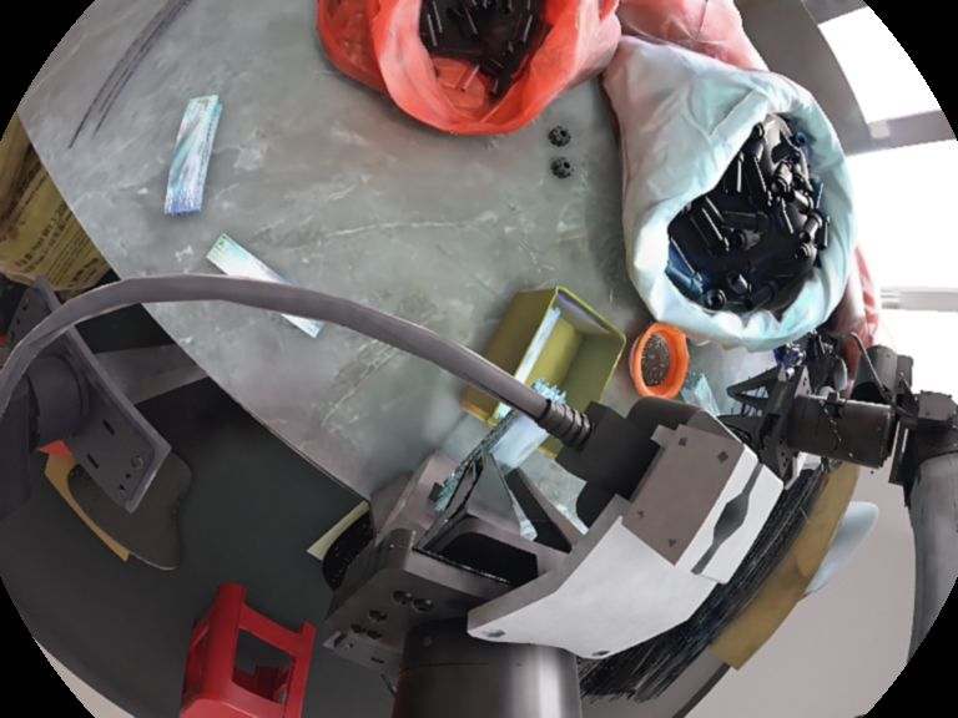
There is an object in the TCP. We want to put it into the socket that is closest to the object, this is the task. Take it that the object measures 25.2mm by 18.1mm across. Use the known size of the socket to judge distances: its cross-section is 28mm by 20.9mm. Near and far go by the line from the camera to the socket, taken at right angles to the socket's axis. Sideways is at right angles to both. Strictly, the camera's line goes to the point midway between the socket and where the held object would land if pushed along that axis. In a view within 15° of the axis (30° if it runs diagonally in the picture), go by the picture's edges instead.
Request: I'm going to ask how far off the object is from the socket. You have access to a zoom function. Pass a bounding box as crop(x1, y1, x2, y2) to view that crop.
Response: crop(400, 420, 570, 590)
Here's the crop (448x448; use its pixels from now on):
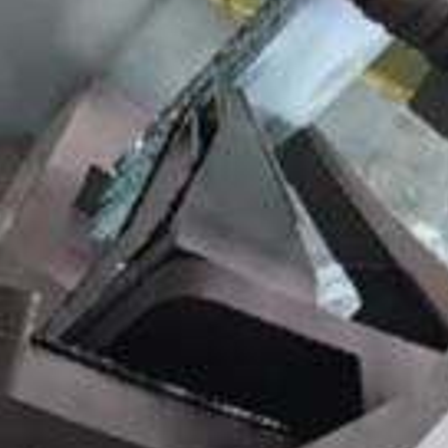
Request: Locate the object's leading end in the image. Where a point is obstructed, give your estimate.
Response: (129, 217)
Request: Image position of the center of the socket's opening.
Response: (110, 221)
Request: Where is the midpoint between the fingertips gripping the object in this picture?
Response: (245, 114)
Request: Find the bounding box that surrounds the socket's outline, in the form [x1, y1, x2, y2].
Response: [56, 162, 159, 284]
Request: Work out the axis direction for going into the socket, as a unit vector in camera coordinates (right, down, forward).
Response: [-0.57, 0.73, 0.39]
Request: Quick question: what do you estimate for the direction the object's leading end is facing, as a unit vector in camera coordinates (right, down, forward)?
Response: [-0.55, 0.73, 0.41]
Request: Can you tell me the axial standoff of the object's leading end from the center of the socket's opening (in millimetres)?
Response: 7 mm
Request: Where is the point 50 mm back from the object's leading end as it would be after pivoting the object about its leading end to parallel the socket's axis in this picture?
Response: (256, 93)
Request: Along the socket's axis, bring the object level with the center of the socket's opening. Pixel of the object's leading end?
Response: (113, 232)
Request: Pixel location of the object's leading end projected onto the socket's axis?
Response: (126, 206)
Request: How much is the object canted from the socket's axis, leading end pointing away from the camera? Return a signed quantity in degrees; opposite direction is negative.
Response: 1
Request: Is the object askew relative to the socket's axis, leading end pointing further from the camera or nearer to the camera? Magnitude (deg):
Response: Further, 1°
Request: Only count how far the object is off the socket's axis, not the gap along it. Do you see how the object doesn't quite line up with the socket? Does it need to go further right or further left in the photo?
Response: It needs to go further left.
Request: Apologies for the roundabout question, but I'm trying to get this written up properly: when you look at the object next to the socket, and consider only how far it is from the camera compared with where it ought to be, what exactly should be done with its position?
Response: Move it farther from the camera
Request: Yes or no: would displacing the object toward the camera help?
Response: No
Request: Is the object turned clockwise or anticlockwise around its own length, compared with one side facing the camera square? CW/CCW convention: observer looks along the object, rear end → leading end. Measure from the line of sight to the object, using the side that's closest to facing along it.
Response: Anticlockwise
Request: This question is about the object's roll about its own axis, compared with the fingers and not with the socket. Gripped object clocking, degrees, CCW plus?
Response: -8°
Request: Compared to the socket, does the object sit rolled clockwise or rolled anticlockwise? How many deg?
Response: Anticlockwise, 2°
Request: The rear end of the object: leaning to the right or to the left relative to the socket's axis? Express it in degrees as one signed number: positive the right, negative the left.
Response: -1
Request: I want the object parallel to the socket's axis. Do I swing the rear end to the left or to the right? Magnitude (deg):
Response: Right, 1°
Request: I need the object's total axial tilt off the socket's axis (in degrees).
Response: 2°
